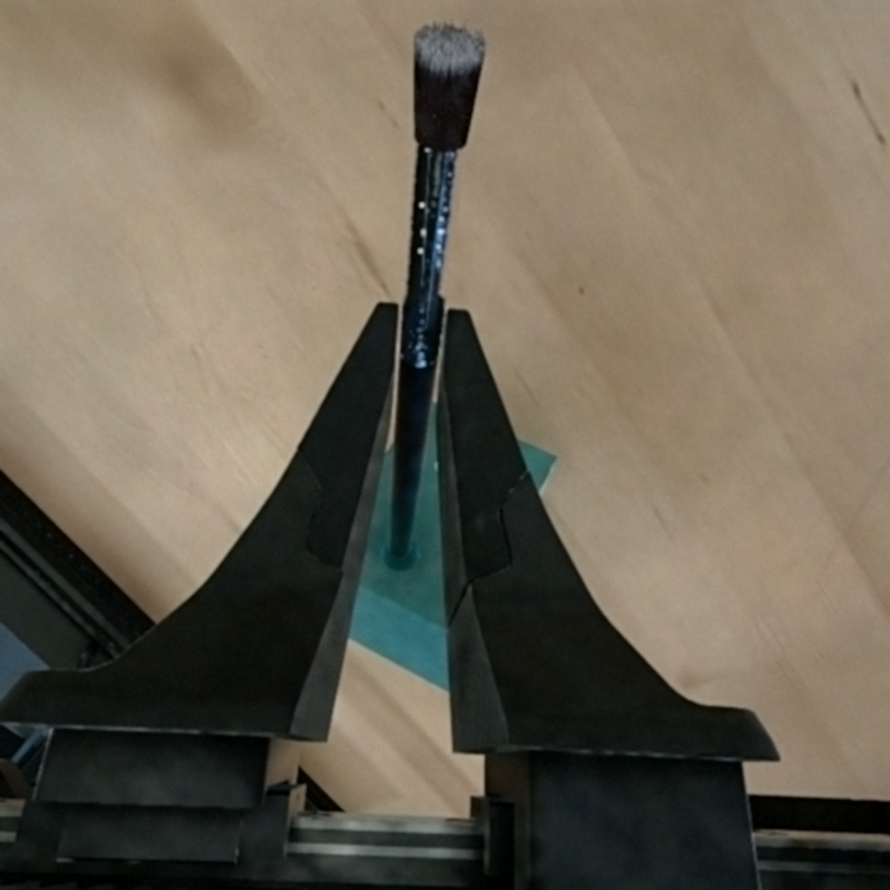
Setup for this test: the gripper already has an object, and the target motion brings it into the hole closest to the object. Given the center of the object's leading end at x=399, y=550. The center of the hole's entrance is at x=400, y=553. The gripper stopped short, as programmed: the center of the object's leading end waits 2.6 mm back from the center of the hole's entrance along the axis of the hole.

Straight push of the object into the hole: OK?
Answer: Yes. It's lined up and straight, so guide it straight in.
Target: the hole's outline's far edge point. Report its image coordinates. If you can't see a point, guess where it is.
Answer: x=401, y=536
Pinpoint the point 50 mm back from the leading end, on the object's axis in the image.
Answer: x=409, y=451
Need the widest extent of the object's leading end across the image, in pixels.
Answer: 22 px
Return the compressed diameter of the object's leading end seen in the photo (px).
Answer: 20 px
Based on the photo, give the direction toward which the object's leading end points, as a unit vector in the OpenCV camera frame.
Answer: [-0.10, 0.58, 0.81]
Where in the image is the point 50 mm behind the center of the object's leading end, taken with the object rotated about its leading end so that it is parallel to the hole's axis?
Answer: x=406, y=449
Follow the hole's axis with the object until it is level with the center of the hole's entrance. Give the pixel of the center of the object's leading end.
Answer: x=399, y=554
